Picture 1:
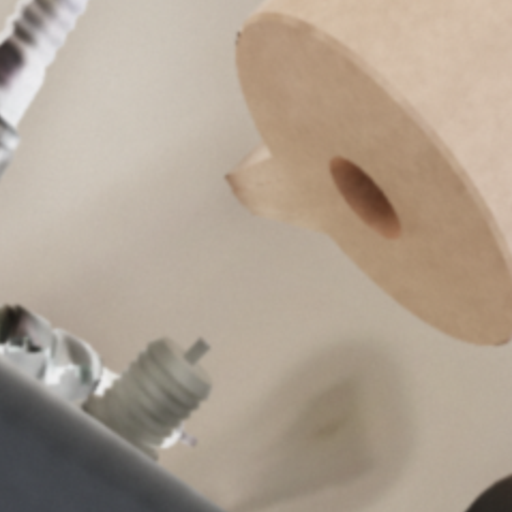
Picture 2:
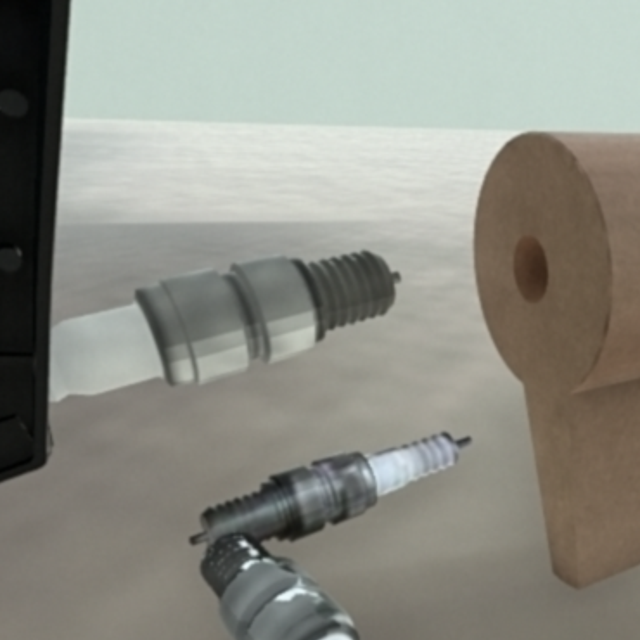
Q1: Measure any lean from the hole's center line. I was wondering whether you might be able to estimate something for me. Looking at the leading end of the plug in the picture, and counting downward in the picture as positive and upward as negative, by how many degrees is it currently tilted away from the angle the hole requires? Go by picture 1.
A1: -4°
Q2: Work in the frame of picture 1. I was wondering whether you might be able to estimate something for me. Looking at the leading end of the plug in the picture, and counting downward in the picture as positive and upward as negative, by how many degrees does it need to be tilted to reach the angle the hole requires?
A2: +4°
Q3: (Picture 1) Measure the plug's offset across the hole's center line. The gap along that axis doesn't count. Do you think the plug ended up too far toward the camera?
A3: Yes
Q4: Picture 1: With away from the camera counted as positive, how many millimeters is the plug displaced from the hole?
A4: -1.6 mm
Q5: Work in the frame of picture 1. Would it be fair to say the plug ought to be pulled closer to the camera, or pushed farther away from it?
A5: pushed
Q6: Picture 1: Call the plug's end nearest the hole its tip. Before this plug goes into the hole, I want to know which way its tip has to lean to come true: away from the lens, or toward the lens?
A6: Away from the lens
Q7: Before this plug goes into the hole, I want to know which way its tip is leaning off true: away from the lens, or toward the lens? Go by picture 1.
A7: Toward the lens
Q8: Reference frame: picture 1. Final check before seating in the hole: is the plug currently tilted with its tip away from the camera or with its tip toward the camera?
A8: It is tilted with its tip 9° toward the camera.
